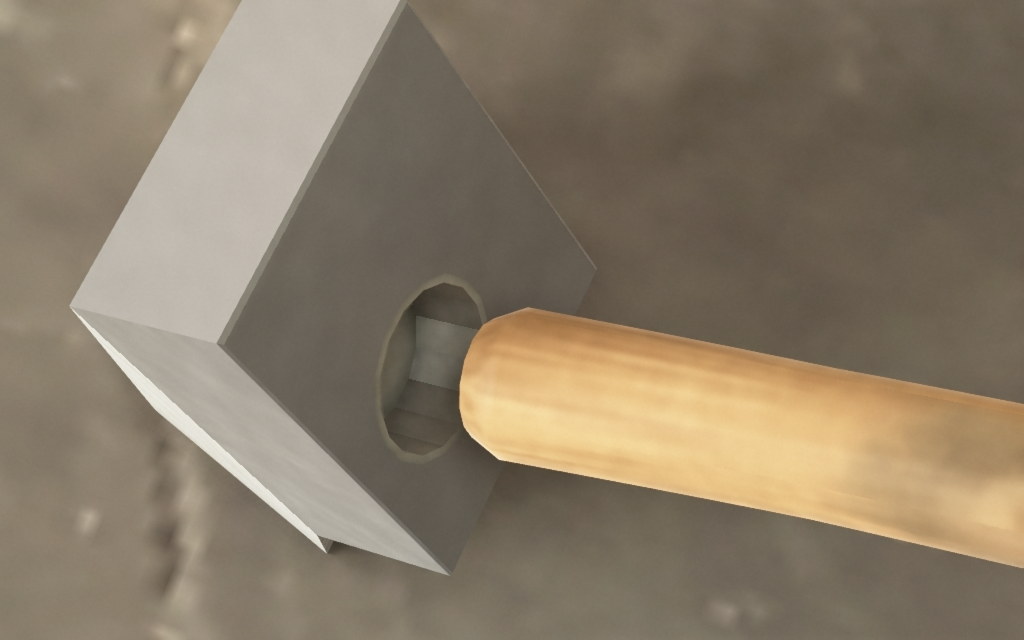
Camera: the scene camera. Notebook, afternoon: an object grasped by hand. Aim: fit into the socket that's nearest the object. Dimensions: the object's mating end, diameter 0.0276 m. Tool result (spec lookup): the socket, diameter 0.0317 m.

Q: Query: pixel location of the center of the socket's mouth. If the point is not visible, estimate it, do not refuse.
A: (433, 369)

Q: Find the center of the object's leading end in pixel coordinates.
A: (486, 379)

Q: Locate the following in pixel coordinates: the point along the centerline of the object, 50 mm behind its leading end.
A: (747, 420)

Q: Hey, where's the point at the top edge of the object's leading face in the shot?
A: (497, 315)

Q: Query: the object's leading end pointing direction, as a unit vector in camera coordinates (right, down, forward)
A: [-0.89, -0.13, 0.43]

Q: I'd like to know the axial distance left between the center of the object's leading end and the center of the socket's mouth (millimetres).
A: 12 mm

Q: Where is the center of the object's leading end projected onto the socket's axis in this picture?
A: (485, 382)

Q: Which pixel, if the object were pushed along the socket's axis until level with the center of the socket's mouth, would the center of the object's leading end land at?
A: (434, 366)

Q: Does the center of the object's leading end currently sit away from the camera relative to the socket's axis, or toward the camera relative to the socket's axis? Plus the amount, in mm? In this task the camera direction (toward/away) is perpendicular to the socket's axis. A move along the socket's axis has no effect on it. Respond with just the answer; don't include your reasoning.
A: 0 mm

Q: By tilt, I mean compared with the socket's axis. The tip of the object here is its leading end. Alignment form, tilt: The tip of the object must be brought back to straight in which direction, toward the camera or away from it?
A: The tip must be brought back 7° away from the camera.

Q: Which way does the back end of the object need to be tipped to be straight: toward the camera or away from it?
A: The back end needs to be tipped toward the camera.

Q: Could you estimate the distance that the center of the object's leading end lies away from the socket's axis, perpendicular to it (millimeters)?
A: 1 mm
